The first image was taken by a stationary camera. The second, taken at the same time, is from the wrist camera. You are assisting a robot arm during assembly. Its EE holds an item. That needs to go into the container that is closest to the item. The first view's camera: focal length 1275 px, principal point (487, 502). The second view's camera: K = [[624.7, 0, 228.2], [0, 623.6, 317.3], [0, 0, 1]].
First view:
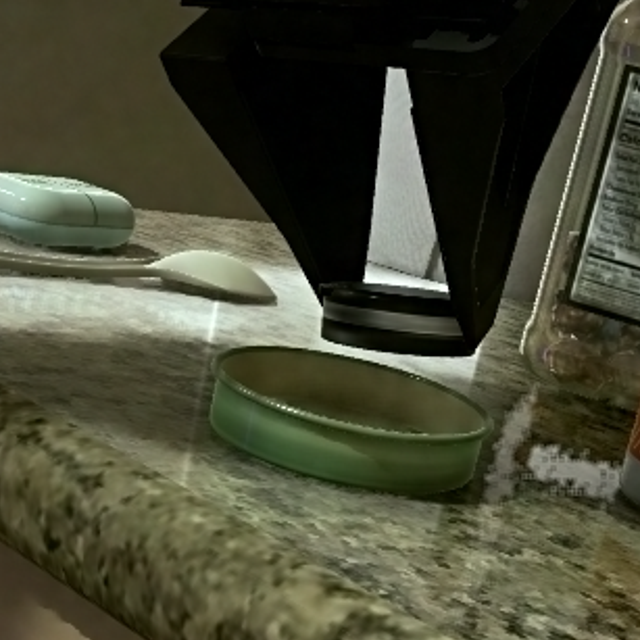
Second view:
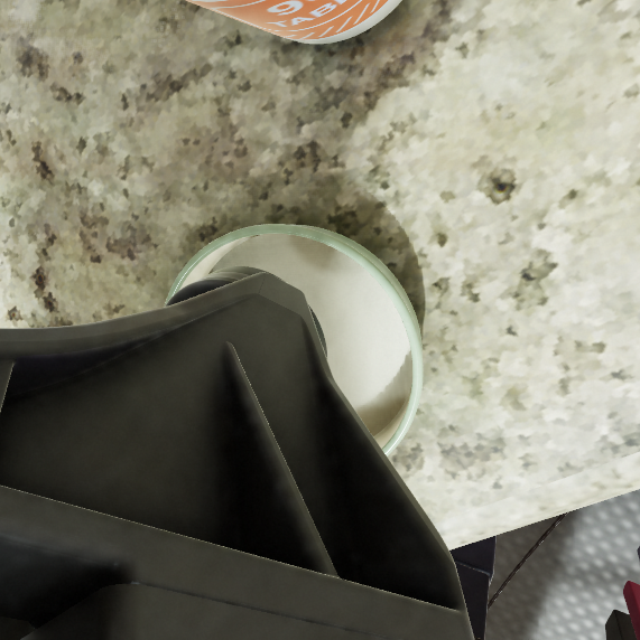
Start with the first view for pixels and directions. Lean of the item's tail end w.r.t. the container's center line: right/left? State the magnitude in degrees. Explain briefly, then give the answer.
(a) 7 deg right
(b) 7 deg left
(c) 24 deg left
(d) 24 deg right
Leading end at (398, 345)
10 mm back along its center line: (402, 307)
If it were straight, that would be at (406, 308)
The difference has a component of 4.8 px left
At about 3.89 px/mm, that's 4.8 / 3.89 = 1.2 mm
Its tail end leans asin(1.2 / 10) = 7° that way, so its leading end points right
So: b

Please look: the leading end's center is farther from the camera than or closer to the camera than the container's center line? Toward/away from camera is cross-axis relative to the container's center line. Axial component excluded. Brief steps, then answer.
The first view: leading end at (398, 345), container at (355, 388)
The second view: leading end at (252, 343), container at (278, 363)
Let g be the gap along the axis, d the offset away from the first view's camera, and s the offset to the right in the first view
s ≈ 8.2 mm
In the first view it looks 13.2 mm out along the axis: 0.97 g + 0.23 d = 13.2
In the second view it looks -7.9 mm across the axis (down is positive): -0.89 d - 0.46 s = -7.9
Solving: g = 12.5 mm, d = 4.6 mm
So: Farther
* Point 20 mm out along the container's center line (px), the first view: (372, 313)
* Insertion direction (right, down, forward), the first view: [-0.24, 0.92, 0.29]
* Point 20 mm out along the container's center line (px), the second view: (250, 390)
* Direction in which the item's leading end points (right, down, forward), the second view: [0.51, -0.34, 0.79]
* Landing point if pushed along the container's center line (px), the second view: (270, 329)
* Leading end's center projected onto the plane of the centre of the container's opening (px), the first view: (387, 391)

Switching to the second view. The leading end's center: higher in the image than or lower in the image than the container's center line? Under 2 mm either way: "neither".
Higher

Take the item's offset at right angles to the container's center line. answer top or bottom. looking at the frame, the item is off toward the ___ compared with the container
top
